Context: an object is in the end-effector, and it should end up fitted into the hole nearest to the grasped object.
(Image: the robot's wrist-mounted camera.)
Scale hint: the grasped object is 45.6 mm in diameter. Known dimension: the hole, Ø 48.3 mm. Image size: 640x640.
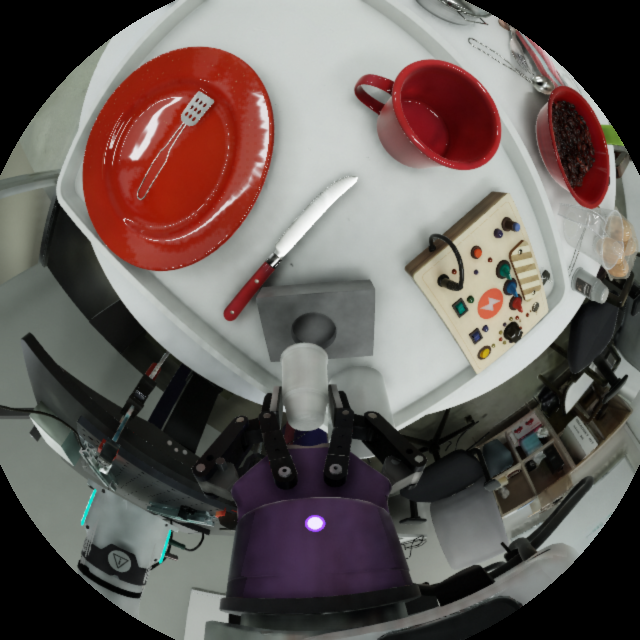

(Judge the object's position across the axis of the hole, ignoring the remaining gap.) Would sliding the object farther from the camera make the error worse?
Yes

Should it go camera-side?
Yes.

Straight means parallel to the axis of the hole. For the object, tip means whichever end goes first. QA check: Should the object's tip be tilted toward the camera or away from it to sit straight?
The tip should be tilted 8.4° away from the camera.

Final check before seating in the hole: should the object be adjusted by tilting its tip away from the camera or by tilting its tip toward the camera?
It should be adjusted by tilting its tip 8.4° away from the camera.

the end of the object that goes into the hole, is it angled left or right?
left

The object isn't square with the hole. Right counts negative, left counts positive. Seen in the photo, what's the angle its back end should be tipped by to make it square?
4.7°

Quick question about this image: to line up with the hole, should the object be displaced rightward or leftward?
It should be displaced rightward.

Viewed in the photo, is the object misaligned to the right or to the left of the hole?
Left

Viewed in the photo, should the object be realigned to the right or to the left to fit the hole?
Right
